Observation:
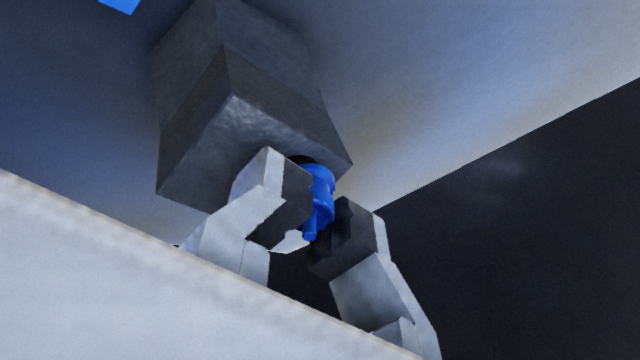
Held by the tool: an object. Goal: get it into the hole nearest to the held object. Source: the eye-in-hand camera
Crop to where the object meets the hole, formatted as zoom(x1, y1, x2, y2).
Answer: zoom(230, 120, 370, 260)
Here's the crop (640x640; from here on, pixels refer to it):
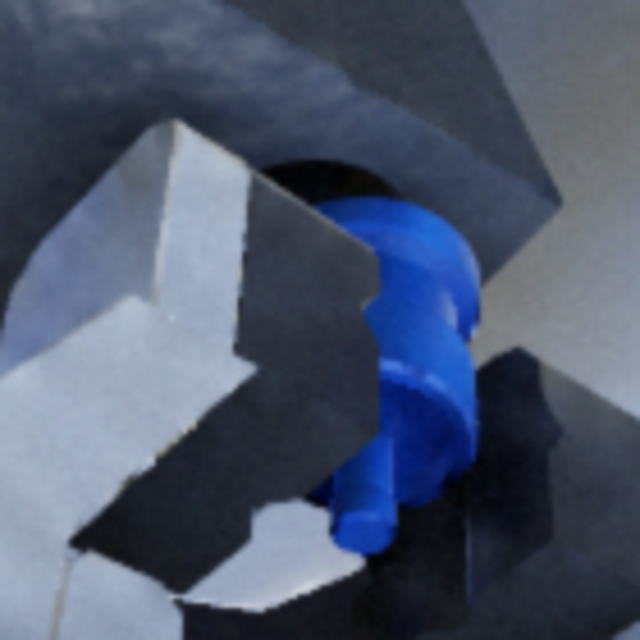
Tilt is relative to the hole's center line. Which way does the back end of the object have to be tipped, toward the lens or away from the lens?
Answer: Away from the lens
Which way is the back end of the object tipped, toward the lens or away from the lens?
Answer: Toward the lens
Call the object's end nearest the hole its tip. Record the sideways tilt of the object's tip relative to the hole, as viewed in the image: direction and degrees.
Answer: Right, 14°
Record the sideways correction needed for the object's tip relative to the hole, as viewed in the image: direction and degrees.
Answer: Left, 14°
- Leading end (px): (367, 277)
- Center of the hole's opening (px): (299, 256)
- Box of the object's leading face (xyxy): [256, 191, 478, 357]
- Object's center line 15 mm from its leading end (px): (363, 444)
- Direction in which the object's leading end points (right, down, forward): [0.00, -0.66, 0.75]
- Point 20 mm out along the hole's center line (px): (366, 471)
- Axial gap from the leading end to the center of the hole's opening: 3 mm
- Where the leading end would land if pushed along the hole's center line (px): (356, 246)
